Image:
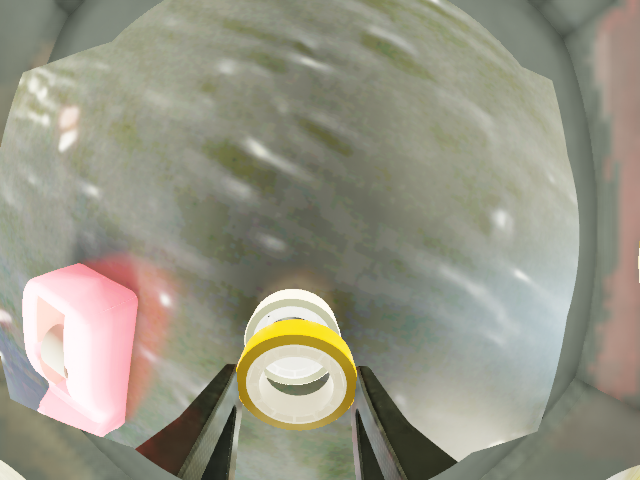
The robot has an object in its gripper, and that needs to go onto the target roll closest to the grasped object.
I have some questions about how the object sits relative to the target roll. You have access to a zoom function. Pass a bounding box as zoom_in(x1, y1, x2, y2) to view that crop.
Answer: zoom_in(220, 260, 390, 430)
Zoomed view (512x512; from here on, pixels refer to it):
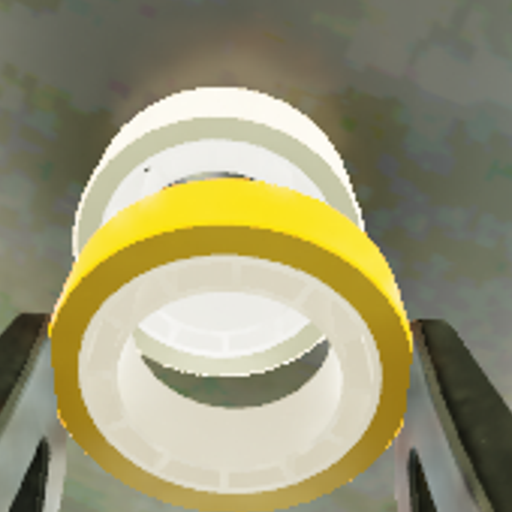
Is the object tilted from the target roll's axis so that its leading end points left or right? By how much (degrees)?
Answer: right, 1 degree
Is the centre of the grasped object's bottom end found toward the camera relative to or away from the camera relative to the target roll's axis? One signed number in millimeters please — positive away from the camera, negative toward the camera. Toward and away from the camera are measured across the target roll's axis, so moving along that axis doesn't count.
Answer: 3
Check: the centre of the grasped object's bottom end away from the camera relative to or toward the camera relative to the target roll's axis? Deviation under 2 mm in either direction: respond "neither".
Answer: away
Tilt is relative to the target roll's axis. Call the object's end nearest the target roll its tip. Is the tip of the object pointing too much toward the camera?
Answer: Yes
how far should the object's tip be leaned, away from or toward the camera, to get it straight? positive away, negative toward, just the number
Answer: +4°
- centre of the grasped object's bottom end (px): (232, 330)
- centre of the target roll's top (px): (218, 254)
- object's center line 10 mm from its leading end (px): (229, 375)
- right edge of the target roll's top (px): (366, 260)
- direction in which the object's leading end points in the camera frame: [-0.04, -0.11, 0.99]
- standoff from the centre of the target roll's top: 17 mm
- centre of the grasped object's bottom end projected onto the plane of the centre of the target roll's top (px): (233, 275)
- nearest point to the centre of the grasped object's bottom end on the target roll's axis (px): (215, 307)
